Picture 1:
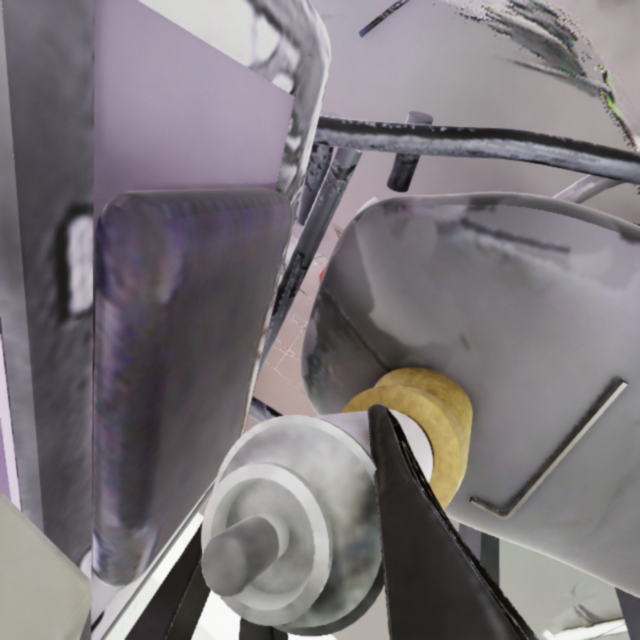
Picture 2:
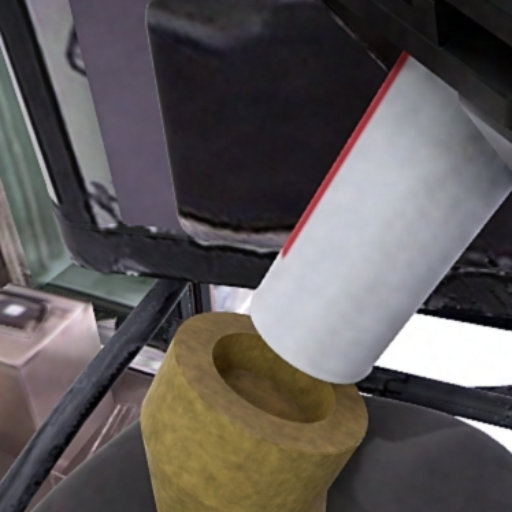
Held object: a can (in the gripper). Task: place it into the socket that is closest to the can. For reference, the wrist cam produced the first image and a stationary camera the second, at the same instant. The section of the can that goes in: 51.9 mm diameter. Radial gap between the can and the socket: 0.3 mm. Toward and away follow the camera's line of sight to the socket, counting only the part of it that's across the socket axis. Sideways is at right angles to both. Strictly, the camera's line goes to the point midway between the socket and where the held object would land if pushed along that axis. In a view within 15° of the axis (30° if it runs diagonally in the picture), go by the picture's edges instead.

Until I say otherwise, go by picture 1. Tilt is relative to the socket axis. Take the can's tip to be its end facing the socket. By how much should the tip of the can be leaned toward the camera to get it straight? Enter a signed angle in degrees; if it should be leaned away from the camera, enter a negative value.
5°
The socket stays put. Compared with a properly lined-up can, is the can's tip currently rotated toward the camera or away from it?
The tip is rotated 5° away from the camera.
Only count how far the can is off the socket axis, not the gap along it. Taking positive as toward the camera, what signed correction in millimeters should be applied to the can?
-4 mm
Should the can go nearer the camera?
No
